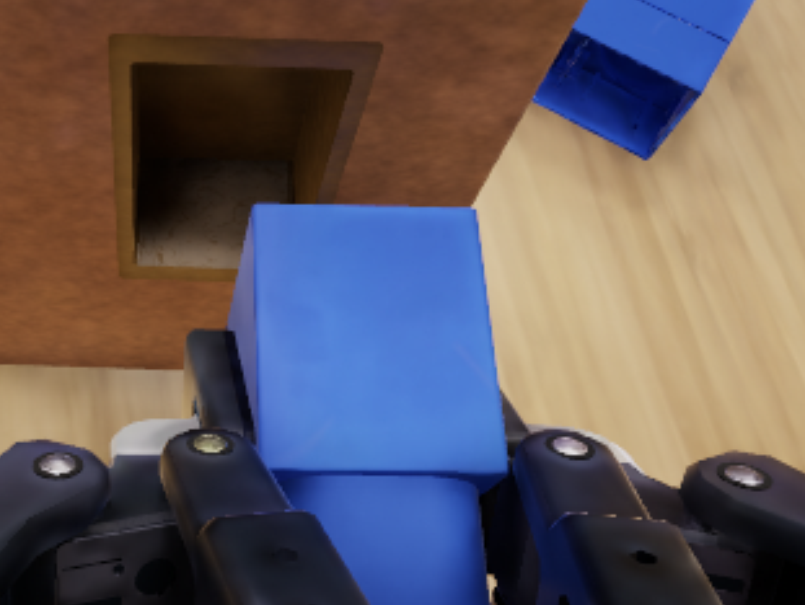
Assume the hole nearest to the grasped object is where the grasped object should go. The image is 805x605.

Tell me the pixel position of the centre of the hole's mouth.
(226, 183)

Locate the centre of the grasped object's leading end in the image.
(326, 299)

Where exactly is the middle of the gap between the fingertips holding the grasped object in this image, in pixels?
(325, 391)

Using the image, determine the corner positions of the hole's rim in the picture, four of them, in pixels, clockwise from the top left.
(130, 62), (355, 69), (295, 270), (133, 265)

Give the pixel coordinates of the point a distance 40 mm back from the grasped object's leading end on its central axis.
(341, 541)

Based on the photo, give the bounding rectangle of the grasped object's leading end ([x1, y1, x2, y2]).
[217, 202, 478, 368]

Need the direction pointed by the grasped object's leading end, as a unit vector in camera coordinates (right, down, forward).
[0.01, -0.92, 0.40]

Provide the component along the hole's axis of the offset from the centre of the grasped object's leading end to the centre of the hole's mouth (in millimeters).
21 mm

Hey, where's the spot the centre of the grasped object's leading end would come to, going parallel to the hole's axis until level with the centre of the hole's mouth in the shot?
(322, 191)

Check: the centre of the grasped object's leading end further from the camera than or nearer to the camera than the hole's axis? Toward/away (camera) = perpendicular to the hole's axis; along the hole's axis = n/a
further

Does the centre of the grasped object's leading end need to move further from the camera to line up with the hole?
no

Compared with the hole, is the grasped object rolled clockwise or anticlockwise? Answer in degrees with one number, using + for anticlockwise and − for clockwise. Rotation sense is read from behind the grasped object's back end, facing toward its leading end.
-1

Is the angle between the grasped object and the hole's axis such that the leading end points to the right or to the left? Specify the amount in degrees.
left, 1°

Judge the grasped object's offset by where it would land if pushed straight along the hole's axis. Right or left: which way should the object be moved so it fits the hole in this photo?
left

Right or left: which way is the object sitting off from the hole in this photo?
right

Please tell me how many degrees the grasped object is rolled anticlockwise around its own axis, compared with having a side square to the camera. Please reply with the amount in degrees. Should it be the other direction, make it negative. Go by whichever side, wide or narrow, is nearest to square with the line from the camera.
-11

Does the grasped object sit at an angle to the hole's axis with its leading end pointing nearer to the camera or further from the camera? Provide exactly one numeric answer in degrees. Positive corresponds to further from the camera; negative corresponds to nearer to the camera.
-1

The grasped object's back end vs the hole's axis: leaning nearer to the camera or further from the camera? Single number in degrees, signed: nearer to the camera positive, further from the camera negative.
-1

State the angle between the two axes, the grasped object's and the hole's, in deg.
1°
